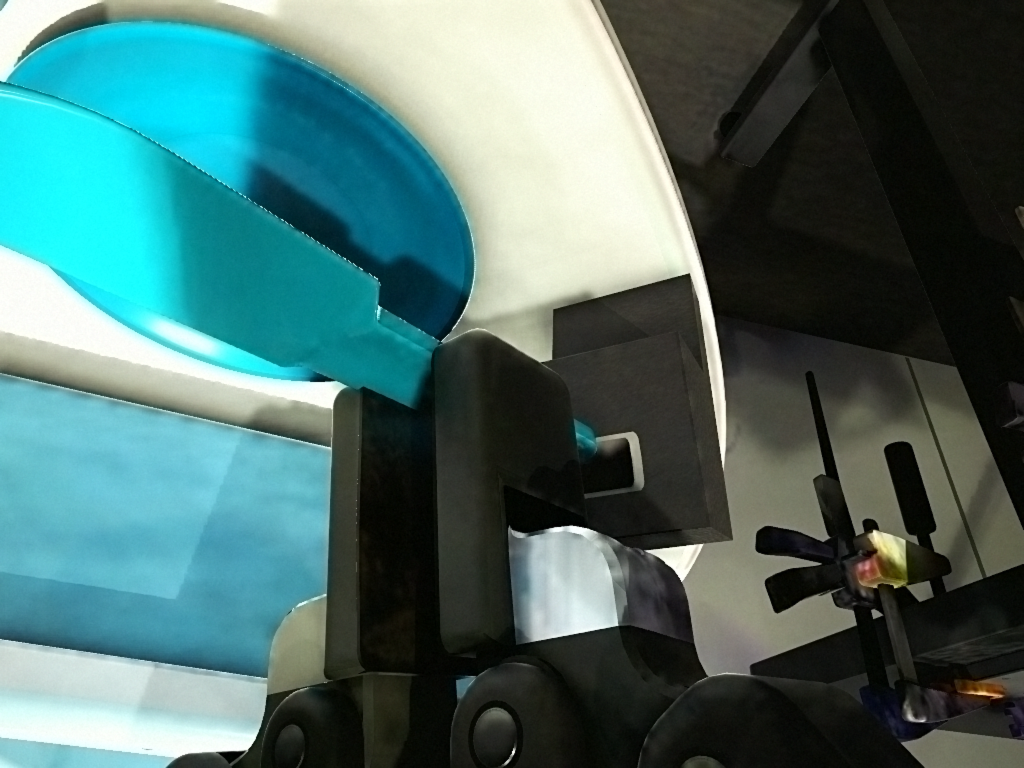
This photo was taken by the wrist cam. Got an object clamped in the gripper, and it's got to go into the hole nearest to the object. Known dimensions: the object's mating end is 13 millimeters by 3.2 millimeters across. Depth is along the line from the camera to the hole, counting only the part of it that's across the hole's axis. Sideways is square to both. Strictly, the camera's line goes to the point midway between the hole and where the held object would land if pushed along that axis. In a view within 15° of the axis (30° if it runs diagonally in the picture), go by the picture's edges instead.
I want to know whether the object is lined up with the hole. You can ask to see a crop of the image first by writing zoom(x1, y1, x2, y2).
zoom(330, 300, 680, 650)
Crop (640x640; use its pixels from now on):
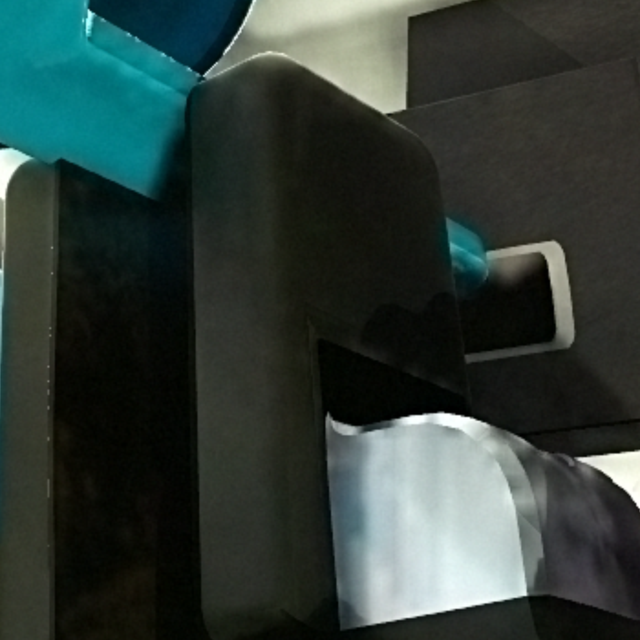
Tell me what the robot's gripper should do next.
Tilt the object's tail end 13 degrees nearer to the camera, pivoting on its leading end. Roll it 7 degrees clockwise, as seen from its tail end. Then guide it straight in.
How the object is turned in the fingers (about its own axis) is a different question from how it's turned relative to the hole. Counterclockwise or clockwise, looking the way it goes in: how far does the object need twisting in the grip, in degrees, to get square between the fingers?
clockwise, 2 degrees
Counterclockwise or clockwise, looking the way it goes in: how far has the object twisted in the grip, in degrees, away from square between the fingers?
counterclockwise, 2 degrees
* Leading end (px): (453, 287)
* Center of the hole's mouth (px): (459, 309)
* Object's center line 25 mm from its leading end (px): (292, 206)
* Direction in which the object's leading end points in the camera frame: [0.59, 0.34, 0.73]
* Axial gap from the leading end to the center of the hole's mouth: 4.5 mm
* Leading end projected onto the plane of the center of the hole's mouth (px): (468, 296)
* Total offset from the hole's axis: 1.6 mm
